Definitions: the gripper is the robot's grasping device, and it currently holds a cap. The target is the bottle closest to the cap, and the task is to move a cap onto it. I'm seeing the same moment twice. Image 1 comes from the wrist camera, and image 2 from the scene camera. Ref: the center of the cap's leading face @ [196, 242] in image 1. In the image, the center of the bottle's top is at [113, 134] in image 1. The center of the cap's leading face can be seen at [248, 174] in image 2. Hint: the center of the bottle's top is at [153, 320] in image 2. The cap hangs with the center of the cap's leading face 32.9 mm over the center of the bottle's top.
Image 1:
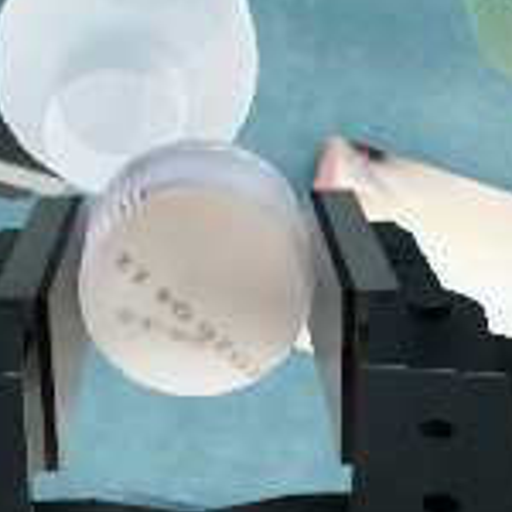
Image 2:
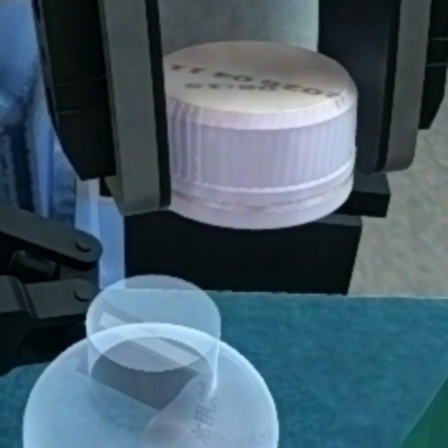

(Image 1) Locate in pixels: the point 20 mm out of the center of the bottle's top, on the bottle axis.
[106, 183]
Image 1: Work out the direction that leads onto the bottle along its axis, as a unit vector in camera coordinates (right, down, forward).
[-0.03, -0.33, 0.94]
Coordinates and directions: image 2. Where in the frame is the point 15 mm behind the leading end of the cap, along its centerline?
[249, 85]
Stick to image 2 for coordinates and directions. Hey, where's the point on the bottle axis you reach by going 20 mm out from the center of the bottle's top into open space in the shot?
[154, 235]
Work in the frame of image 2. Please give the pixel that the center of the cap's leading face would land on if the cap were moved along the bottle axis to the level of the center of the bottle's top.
[233, 323]
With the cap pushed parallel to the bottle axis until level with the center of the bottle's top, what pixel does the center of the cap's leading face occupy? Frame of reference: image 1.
[193, 153]
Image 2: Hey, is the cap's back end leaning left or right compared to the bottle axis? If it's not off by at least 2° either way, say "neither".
left
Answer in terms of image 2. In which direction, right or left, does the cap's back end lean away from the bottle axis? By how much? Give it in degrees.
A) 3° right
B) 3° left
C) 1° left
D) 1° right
B
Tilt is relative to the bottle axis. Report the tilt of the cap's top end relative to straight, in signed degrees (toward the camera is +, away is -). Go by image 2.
-6°
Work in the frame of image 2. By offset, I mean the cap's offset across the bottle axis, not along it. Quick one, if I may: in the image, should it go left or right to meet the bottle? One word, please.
left
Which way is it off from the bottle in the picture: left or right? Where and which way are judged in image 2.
Right
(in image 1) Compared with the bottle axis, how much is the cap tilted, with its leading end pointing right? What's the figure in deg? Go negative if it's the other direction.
1
